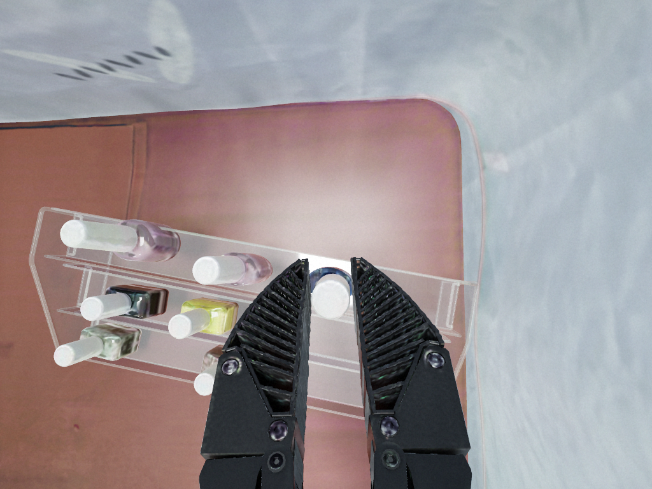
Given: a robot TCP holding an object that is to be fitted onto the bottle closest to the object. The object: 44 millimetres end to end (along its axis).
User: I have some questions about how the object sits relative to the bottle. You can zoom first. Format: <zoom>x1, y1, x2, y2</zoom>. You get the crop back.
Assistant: <zoom>270, 230, 370, 330</zoom>
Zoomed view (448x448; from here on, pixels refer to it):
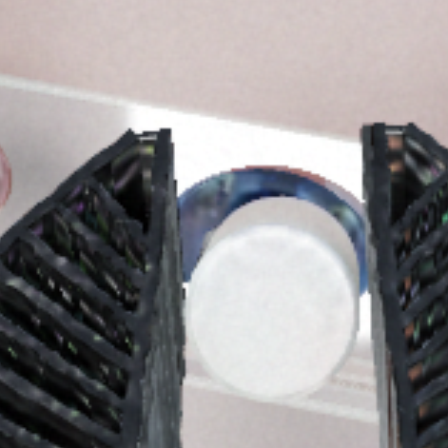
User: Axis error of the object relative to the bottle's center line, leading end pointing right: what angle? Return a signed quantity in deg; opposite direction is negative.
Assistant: -1.6
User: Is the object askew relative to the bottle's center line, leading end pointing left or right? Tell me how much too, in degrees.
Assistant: Left, 1.6°
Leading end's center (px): (280, 274)
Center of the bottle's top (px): (249, 269)
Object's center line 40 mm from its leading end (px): (272, 309)
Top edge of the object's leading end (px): (280, 196)
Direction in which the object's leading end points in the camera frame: [0.04, 0.06, 1.00]
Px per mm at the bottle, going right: 8.6
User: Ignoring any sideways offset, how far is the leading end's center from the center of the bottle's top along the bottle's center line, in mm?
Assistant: Can't tell exactly from nearly end-on: roughly 0 to 11 mm. A look from the side would settle it.
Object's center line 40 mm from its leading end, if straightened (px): (259, 310)
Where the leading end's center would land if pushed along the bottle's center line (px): (282, 270)
